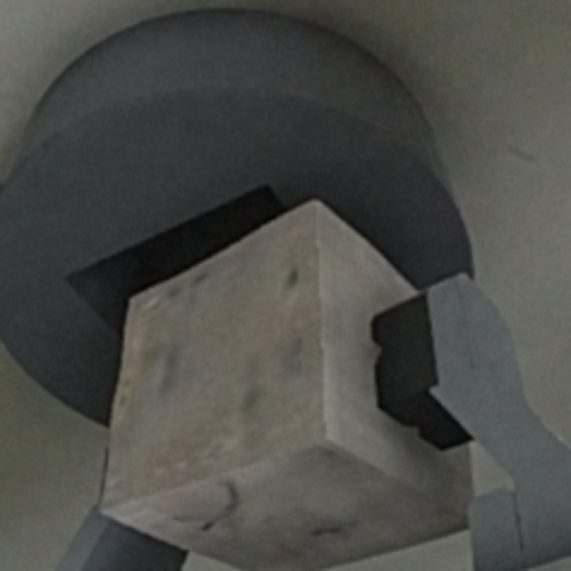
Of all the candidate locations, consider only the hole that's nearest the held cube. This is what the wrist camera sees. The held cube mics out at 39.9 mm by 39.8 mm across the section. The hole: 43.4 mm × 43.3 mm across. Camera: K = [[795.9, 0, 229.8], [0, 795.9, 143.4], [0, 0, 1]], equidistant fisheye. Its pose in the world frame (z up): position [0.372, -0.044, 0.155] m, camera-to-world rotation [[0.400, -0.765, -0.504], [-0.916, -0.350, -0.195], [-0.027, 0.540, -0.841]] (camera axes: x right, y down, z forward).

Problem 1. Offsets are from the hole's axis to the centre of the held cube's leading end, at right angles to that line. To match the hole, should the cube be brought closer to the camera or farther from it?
Farther
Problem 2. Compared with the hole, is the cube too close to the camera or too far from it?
Too close
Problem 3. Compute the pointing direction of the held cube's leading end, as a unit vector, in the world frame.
[0.14, 0.05, -0.99]
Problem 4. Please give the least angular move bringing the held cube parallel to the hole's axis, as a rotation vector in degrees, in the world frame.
[-3, 8, 0]
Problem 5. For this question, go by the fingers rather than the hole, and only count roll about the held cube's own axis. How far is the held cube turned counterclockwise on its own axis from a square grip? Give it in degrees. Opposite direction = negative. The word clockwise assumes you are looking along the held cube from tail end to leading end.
1
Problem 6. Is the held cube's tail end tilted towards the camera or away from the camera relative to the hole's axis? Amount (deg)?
away, 8 degrees
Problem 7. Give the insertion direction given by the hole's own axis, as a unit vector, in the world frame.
[0.00, 0.00, -1.00]
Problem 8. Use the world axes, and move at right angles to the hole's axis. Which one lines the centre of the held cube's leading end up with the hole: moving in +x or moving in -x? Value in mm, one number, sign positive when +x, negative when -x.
-12.9
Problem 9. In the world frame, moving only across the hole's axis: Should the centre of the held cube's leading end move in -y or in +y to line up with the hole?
+y
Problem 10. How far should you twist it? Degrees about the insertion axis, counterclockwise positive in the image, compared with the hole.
-10
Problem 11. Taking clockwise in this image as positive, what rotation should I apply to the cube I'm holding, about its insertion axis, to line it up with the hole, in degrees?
+10°
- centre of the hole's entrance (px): [224, 311]
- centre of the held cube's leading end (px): [292, 309]
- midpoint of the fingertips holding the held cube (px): [294, 369]
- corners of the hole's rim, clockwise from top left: [62, 277], [267, 182], [377, 339], [190, 408]
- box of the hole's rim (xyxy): [62, 182, 377, 408]
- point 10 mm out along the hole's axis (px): [222, 350]
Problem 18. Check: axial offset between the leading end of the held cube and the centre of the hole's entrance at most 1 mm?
no
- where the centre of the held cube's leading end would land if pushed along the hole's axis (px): [291, 278]
